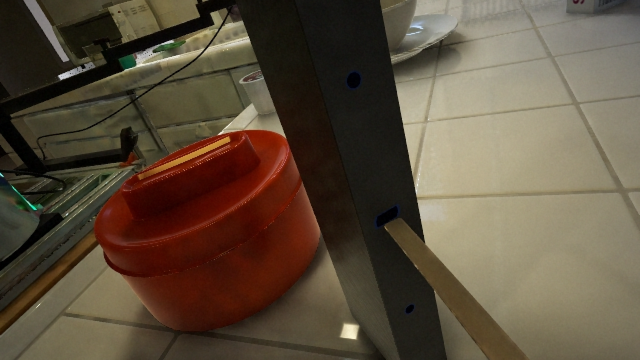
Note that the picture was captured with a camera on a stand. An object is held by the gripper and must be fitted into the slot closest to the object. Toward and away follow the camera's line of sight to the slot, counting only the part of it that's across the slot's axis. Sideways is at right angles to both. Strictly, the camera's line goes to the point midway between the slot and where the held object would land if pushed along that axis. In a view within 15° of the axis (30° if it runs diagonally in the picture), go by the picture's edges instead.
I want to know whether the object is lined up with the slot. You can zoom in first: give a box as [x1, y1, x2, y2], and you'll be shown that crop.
[380, 170, 520, 310]
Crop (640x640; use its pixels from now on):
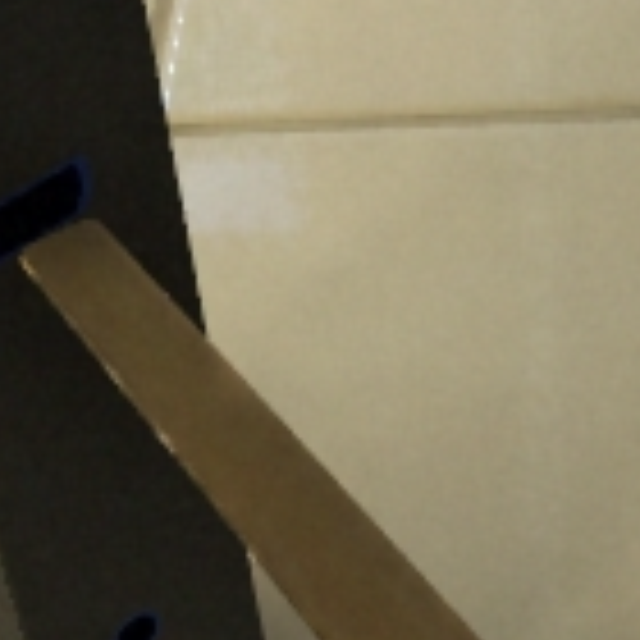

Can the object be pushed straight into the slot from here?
Not yet. Swing the object's back end 10° up in the image and 8° away from the camera, pivoting on its leading end. Roll it 2° clockwise, as seen from its back end. Then push it straight in.

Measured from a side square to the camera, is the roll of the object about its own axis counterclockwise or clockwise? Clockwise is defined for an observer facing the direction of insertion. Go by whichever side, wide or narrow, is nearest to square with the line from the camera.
Clockwise

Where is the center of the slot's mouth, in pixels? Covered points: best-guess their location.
(33, 213)

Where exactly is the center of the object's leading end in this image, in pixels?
(58, 239)

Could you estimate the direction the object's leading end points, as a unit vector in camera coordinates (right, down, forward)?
[-0.23, -0.41, 0.88]

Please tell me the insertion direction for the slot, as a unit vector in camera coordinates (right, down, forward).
[-0.44, -0.35, 0.82]

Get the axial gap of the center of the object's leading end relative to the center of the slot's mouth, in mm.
3.1

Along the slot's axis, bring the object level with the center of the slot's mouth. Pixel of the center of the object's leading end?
(28, 217)
